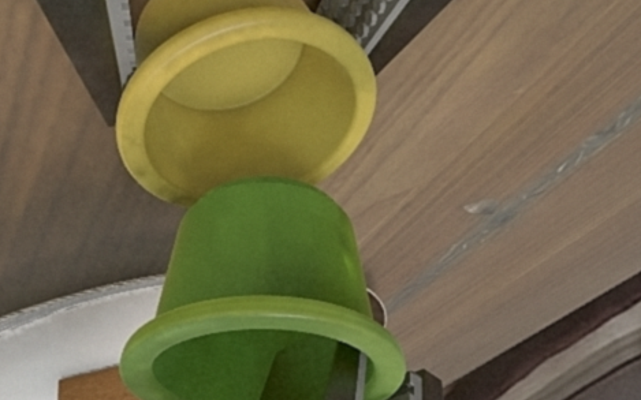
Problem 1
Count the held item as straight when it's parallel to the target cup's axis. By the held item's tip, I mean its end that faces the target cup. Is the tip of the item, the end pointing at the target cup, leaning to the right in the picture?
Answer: Yes

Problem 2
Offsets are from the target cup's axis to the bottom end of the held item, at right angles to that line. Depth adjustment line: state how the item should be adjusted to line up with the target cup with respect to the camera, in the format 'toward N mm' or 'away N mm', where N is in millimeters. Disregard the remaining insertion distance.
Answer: toward 22.3 mm

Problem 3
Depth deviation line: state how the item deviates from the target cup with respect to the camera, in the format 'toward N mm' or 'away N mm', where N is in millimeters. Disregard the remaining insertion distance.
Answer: away 22.3 mm

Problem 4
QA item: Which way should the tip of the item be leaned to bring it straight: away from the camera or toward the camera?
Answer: The tip should be leaned 7.4° toward the camera.

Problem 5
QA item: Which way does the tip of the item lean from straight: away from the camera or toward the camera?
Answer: The tip leans 7.4° away from the camera.
